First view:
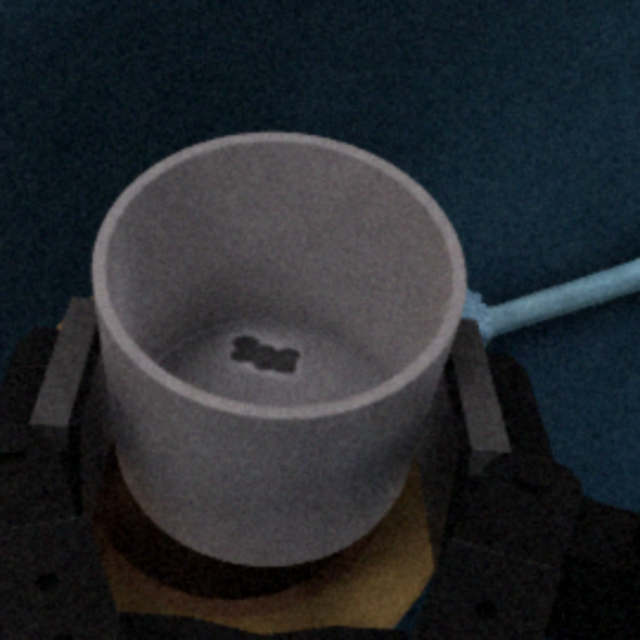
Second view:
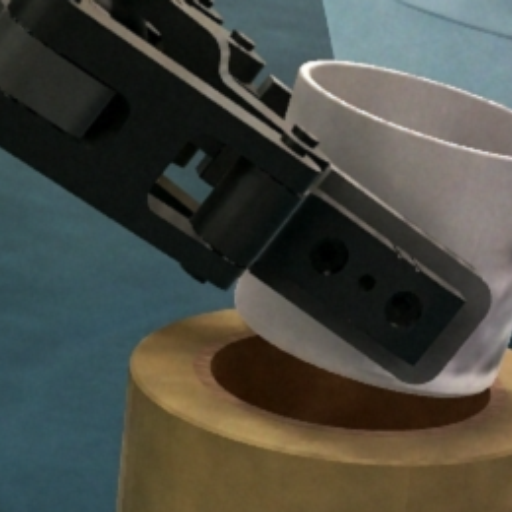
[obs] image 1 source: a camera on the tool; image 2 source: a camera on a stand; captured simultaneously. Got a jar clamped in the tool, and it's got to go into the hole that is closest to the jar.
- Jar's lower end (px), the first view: (262, 440)
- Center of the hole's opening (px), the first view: (228, 455)
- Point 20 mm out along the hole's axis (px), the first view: (232, 411)
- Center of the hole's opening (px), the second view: (350, 378)
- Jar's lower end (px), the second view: (361, 346)
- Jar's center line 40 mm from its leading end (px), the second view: (429, 135)
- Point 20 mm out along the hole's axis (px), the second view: (362, 273)
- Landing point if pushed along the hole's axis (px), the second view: (356, 389)
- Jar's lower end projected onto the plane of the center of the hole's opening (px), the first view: (259, 457)
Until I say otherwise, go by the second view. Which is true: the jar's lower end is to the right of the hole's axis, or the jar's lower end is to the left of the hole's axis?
Right
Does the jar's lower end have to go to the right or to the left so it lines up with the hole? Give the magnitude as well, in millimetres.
Left, 1 mm
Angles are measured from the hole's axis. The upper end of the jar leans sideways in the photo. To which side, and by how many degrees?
Right, 11°
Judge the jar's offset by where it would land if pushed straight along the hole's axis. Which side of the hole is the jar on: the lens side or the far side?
the lens side
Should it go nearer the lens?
No
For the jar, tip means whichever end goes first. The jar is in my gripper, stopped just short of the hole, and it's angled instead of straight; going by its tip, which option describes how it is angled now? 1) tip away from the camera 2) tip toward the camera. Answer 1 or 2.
2
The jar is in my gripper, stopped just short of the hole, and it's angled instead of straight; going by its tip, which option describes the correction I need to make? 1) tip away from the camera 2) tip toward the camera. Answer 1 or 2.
1
